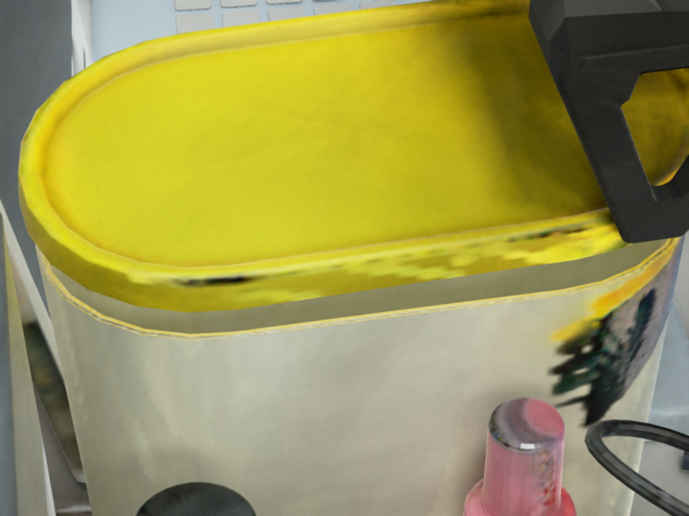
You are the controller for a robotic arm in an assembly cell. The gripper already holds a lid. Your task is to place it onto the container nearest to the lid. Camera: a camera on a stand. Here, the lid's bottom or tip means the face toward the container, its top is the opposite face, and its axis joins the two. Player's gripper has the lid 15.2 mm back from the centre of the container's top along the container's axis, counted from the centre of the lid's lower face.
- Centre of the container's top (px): (366, 204)
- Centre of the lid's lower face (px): (369, 157)
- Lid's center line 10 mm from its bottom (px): (369, 125)
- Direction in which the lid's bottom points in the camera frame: [0.01, 0.70, 0.71]
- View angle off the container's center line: 52°
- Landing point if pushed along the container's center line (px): (369, 207)
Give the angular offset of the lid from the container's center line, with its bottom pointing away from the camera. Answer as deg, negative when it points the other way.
+5
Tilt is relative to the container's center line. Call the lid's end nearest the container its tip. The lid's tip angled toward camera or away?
away
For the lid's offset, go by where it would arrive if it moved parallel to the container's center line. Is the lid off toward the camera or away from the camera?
toward the camera
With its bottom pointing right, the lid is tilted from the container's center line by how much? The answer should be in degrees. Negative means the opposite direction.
0
